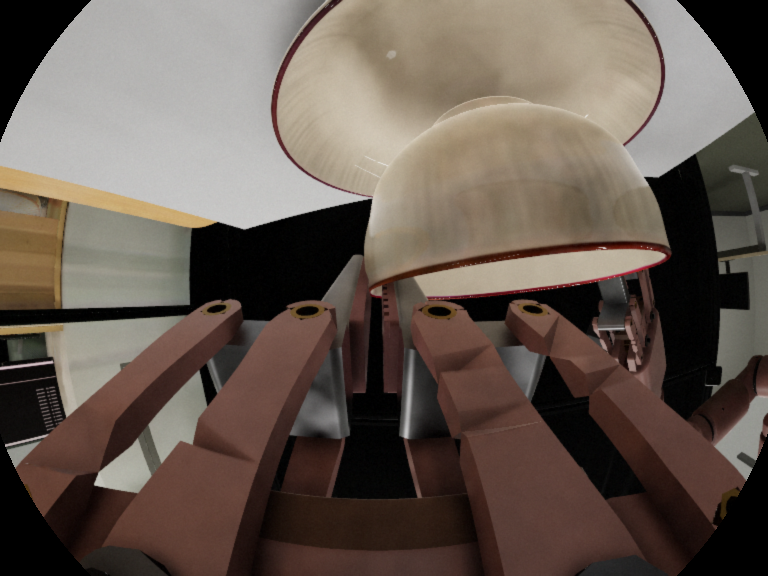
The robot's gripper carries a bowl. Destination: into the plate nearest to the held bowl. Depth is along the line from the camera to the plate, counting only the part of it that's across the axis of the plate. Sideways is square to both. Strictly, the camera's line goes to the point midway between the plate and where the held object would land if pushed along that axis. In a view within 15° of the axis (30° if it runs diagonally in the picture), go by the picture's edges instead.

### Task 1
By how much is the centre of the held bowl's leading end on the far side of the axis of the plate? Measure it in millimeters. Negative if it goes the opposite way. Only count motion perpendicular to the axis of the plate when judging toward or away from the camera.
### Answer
-4.2
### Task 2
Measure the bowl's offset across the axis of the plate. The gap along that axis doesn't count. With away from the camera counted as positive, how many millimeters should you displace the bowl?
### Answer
4.2 mm
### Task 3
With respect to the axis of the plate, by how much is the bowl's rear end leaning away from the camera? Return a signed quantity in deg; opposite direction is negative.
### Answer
-5
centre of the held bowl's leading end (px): (489, 137)
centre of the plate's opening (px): (482, 133)
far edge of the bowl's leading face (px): (496, 166)
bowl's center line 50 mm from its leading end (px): (514, 244)
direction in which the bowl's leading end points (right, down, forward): [-0.07, -0.99, 0.13]
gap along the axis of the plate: 5.3 mm
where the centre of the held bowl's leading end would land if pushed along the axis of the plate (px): (486, 127)
